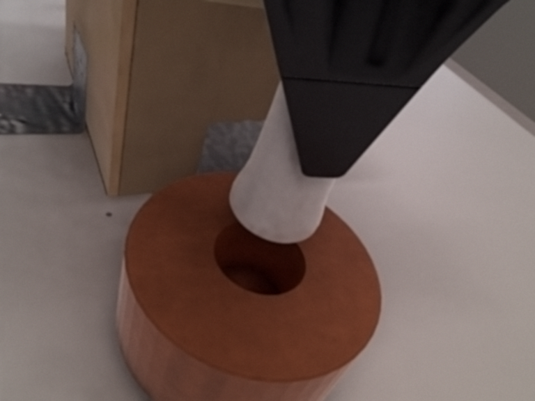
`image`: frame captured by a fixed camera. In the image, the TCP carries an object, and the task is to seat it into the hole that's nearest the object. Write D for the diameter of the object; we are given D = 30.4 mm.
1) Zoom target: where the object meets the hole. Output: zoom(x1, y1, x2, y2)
zoom(140, 120, 380, 360)
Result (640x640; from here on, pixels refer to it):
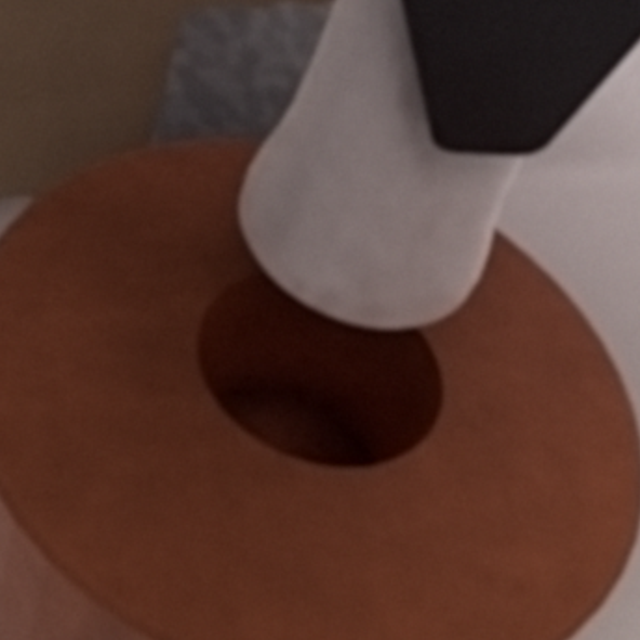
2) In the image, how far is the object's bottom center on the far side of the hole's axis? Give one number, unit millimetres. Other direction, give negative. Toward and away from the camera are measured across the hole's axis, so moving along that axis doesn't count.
8.2
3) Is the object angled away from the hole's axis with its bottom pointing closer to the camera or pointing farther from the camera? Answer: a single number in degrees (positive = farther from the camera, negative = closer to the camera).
1
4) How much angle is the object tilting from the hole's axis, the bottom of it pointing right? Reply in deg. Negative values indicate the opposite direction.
-2
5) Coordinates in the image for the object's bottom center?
(355, 239)
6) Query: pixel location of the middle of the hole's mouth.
(322, 361)
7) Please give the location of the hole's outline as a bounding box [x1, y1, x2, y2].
[196, 269, 443, 467]
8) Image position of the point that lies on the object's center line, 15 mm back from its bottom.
(398, 149)
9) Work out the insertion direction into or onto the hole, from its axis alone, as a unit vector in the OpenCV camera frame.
[-0.28, 0.72, 0.63]
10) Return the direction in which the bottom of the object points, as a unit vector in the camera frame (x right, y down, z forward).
[-0.32, 0.70, 0.64]
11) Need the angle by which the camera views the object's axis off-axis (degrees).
49
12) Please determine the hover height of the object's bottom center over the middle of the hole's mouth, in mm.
13.5
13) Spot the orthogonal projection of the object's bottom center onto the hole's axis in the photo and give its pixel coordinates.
(353, 287)
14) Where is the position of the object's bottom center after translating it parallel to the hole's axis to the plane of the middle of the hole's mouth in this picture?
(325, 313)
